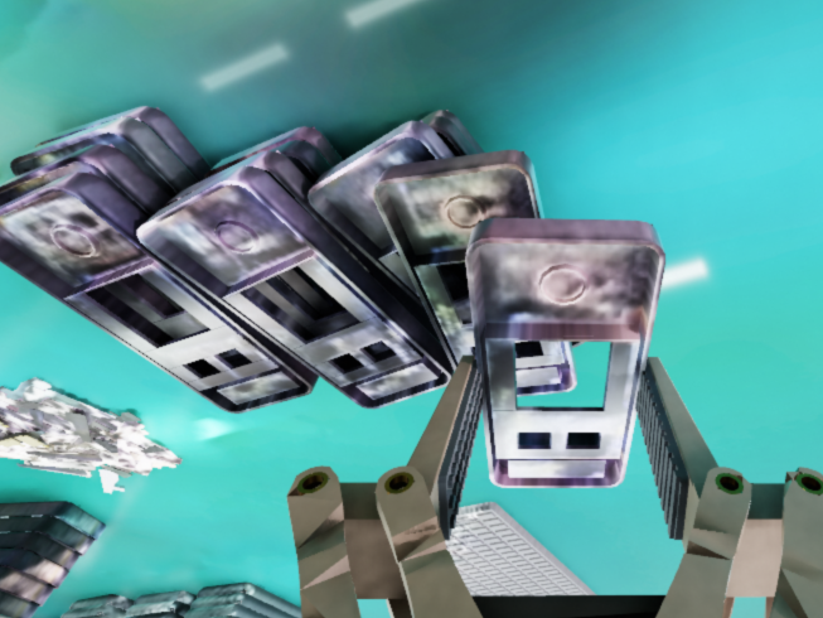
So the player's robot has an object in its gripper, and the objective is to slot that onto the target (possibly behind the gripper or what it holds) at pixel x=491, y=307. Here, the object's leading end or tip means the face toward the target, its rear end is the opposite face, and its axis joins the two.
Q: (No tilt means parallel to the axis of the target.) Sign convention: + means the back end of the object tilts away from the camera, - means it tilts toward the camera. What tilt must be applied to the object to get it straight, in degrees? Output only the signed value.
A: +2.9
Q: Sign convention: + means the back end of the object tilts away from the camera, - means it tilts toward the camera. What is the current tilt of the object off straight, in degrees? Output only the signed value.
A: -2.9
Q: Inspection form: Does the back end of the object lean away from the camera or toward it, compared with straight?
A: The back end leans 2.9° toward the camera.
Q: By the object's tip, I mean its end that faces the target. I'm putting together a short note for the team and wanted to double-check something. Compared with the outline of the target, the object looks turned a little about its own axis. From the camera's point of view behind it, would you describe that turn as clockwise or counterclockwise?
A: Clockwise
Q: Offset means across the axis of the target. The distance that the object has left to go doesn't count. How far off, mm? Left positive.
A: -28.5 mm
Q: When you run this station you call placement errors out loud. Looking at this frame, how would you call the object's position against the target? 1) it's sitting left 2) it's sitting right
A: 2
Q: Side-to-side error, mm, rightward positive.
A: 28.5 mm
